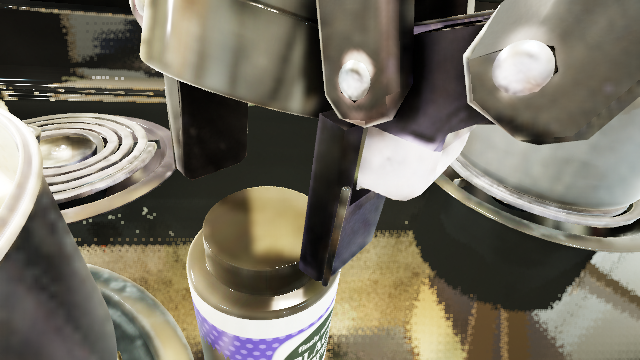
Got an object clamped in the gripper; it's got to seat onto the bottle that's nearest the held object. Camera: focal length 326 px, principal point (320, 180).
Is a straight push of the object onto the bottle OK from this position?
No. Tilt the object's rear end 13 deg left and 11 deg to the near side, pivoting on its leading end. Move the object 2.0 mm right and 0.8 mm to the far side. Then guide it straight on.
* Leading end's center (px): (258, 87)
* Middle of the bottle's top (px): (267, 220)
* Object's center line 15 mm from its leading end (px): (275, 10)
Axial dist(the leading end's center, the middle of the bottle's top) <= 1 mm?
No
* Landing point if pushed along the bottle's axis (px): (259, 222)
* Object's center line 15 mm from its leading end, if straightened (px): (257, 7)
